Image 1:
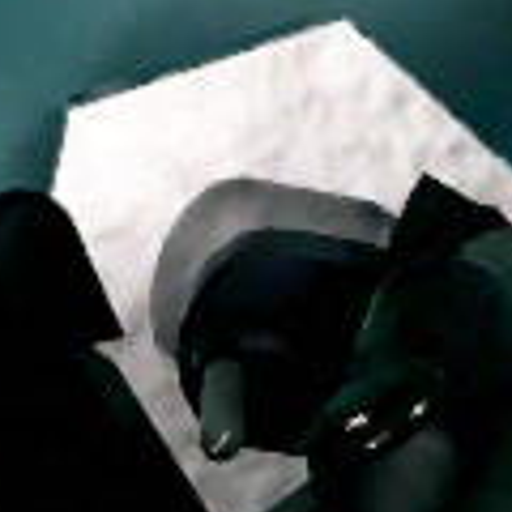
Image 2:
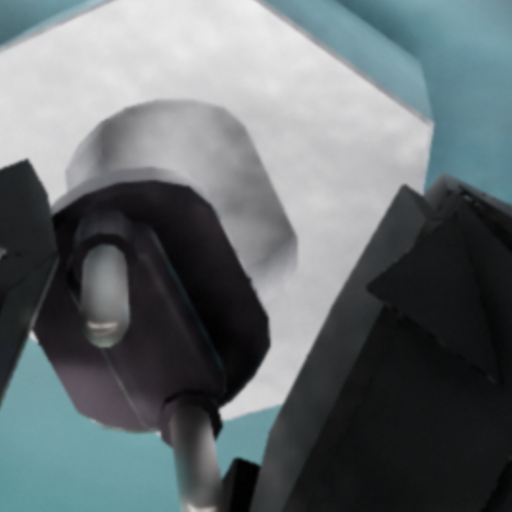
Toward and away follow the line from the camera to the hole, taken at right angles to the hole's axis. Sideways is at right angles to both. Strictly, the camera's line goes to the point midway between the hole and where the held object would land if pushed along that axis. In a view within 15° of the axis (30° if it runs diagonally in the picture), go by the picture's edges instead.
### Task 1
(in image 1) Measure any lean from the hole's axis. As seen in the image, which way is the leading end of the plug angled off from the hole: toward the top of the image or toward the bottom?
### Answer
top
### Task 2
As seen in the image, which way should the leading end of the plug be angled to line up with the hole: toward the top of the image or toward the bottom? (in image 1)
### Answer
bottom
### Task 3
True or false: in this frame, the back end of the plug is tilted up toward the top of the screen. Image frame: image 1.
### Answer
False
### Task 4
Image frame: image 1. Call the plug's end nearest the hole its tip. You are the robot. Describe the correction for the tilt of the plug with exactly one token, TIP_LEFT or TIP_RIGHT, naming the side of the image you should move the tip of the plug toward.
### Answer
TIP_LEFT
